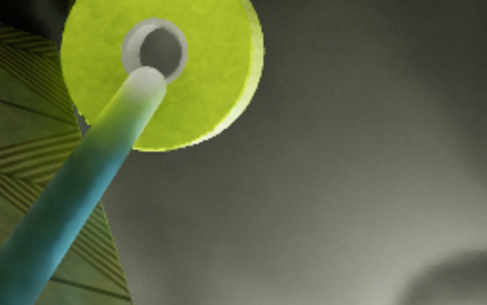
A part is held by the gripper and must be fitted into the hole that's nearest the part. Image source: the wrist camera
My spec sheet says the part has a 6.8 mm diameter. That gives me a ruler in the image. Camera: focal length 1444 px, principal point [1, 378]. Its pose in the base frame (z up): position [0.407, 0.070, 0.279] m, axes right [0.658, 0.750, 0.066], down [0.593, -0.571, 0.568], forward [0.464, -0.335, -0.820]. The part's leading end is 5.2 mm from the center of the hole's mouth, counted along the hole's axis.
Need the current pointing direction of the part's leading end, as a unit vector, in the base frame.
[0.32, 0.14, -0.94]
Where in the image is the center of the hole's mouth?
[154, 52]
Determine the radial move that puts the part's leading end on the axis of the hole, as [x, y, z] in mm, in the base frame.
[-3.6, 3.5, -2.1]
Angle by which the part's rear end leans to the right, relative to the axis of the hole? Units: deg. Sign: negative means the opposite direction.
+1
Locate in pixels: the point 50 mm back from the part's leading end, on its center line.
[86, 174]
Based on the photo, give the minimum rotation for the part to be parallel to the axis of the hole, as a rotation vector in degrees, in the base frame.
[-7, -11, -4]
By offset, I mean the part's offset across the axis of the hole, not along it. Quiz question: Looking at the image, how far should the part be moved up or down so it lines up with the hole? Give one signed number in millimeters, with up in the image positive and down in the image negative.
+5.4 mm
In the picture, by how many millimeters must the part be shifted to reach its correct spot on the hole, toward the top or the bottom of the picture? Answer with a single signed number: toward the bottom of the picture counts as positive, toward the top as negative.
-5.4 mm
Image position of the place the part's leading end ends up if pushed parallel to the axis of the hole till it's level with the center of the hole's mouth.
[152, 85]
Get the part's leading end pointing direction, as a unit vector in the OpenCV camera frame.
[0.26, -0.42, 0.87]
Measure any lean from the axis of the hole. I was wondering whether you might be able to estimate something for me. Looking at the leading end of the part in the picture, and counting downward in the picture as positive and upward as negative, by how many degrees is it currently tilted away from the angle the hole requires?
-14°
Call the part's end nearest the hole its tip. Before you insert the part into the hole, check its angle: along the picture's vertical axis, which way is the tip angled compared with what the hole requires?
Up
